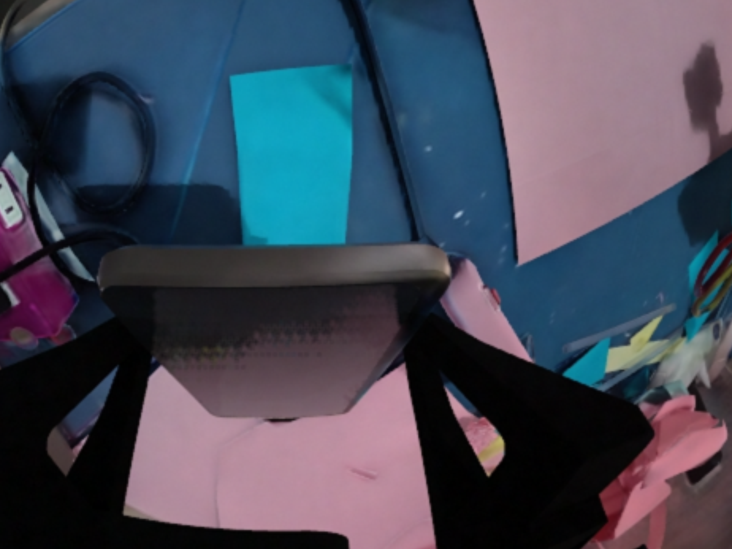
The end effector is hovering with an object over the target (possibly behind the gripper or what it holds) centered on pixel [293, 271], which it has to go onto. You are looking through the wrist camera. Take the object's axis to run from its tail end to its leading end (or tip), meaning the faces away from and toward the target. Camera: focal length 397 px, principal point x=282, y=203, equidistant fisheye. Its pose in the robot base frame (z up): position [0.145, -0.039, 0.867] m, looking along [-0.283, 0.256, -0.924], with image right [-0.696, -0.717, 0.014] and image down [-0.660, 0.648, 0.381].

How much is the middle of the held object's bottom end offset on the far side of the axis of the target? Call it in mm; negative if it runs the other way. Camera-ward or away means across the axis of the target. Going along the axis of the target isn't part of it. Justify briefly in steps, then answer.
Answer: Leading end at x=278, y=364, target at x=293, y=271
Gap along the axis ≈ 66.0 mm
Pushed straight on, it lands at x=277, y=273
Its miss has a component of 0.8 px away from the camera
Scale that way ≈ 1.61 px/mm
Offset = 0.8 / 1.61 = 0.5 mm
=> 0.5
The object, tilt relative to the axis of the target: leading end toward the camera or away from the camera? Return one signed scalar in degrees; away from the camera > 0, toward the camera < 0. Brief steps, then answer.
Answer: If it were straight, the object would be seen about 46° from end-on
It's seen about 73° from end-on
Its tail end leans 73 - 46 = 27° away from the camera, so its leading end points toward the camera
=> -27
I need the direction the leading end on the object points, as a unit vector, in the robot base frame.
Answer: [0.34, -0.32, -0.88]
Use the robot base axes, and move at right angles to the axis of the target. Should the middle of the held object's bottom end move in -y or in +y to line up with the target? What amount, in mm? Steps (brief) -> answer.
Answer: Move right ≈ 8.2 mm, along [-0.67, -0.74, 0.00]
Move away from the camera ≈ -0.5 mm, along [-0.74, 0.67, 0.00]
y: 8.2 × -0.74 + -0.5 × 0.67 = -6.4 mm
=> -y, 6.4 mm
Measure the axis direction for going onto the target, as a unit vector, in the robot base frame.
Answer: [0.00, 0.00, -1.00]
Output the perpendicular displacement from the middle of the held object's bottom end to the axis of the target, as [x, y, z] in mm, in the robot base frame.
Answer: [-5.2, -6.4, 0.0]
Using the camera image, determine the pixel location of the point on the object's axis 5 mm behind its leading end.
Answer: x=278, y=376
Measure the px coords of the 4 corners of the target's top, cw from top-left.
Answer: x=230, y=68, x=355, y=67, x=333, y=397, x=251, y=399
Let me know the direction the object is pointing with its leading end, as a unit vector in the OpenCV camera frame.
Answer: [-0.02, -0.77, 0.64]
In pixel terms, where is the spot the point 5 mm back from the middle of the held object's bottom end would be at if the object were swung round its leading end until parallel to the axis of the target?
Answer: x=278, y=373
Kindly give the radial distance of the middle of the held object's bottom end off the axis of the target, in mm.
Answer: 8.3 mm
